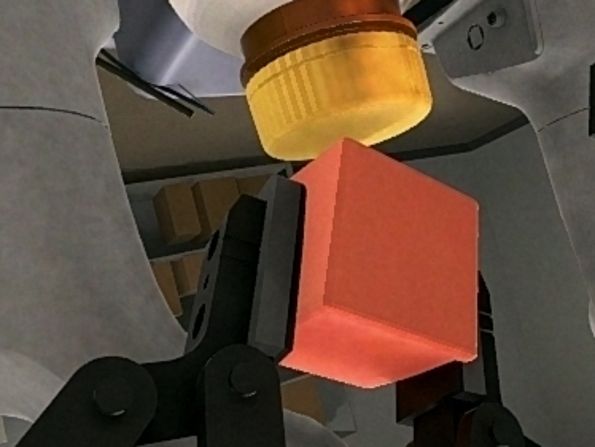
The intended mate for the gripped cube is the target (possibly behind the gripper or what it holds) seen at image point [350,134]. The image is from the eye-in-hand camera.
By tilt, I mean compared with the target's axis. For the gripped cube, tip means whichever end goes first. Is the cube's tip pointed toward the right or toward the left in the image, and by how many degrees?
Toward the right, 18°
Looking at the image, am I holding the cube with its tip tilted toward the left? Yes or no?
No
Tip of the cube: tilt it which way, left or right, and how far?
18° to the left
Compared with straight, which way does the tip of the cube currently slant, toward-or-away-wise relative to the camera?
Away from the camera
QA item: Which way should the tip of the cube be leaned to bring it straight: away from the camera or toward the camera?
The tip should be leaned 25° toward the camera.
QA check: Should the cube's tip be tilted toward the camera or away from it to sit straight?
The tip should be tilted 25° toward the camera.
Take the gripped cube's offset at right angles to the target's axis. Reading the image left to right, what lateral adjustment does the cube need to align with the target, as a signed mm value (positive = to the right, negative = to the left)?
+1 mm
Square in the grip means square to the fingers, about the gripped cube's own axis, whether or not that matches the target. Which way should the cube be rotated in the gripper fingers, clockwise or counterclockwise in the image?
Counterclockwise
